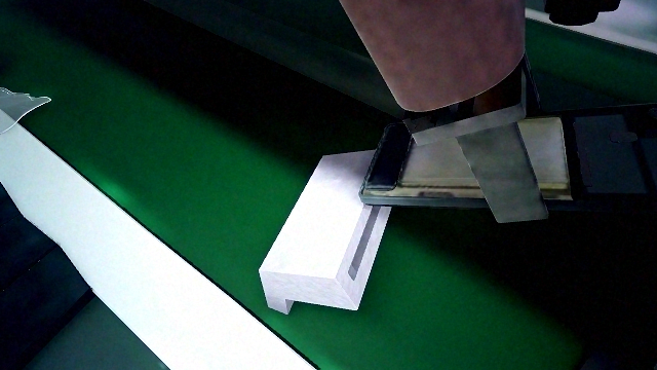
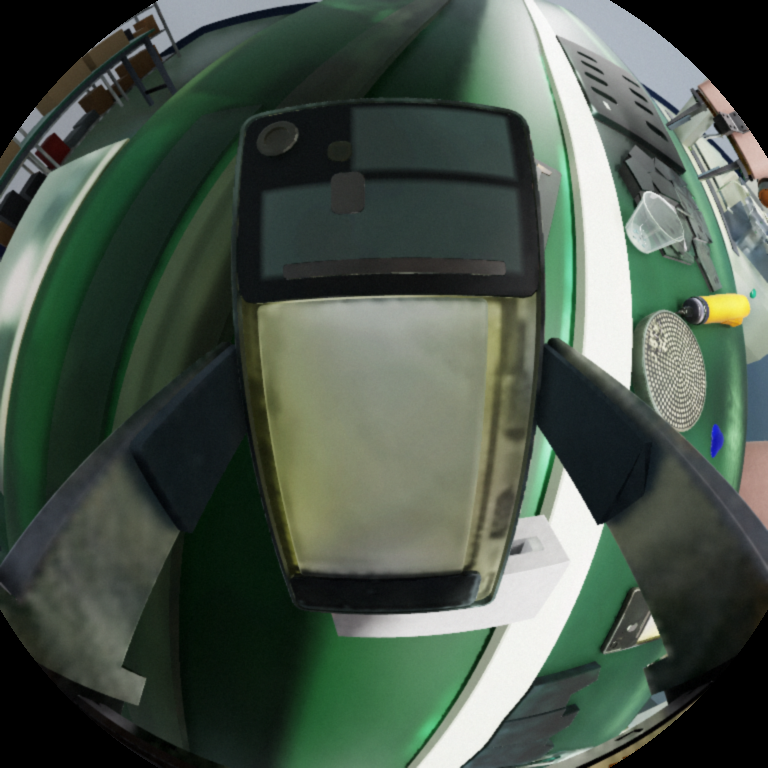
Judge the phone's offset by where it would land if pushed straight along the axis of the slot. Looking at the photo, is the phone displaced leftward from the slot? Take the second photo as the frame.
Yes
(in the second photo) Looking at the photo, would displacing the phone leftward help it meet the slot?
No
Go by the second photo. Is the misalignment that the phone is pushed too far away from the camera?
No
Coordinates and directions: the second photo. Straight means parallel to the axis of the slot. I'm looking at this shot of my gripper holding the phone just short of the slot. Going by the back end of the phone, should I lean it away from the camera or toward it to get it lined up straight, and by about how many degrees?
Toward the camera, 5°
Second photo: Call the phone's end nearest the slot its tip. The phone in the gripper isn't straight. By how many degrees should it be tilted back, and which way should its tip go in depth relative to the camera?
5°, tip away from the camera
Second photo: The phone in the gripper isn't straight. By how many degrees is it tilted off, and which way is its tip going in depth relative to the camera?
5°, tip toward the camera
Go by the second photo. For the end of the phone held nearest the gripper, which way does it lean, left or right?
left
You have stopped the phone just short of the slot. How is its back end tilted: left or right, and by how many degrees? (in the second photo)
Left, 3°
